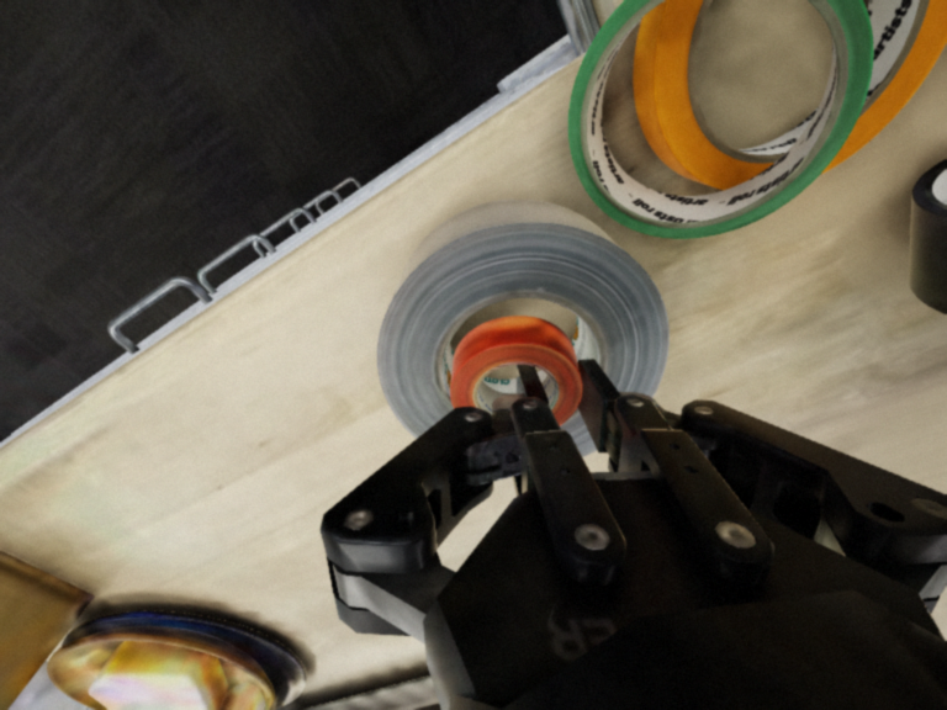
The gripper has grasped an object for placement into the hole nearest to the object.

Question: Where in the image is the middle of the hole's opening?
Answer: x=520, y=370
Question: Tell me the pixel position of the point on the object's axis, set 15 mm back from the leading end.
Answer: x=516, y=389
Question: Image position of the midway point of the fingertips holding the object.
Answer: x=556, y=381
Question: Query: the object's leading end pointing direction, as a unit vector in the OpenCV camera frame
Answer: [0.00, -0.61, 0.79]
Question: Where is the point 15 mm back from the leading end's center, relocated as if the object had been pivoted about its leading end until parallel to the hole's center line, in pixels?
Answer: x=517, y=386
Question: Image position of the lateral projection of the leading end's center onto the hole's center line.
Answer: x=523, y=385
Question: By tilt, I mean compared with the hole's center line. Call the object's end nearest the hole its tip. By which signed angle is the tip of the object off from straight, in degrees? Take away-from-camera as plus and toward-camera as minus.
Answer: -5°
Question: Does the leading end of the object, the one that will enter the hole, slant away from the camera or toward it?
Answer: toward
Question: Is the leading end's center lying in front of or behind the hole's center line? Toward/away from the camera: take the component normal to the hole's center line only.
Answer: in front
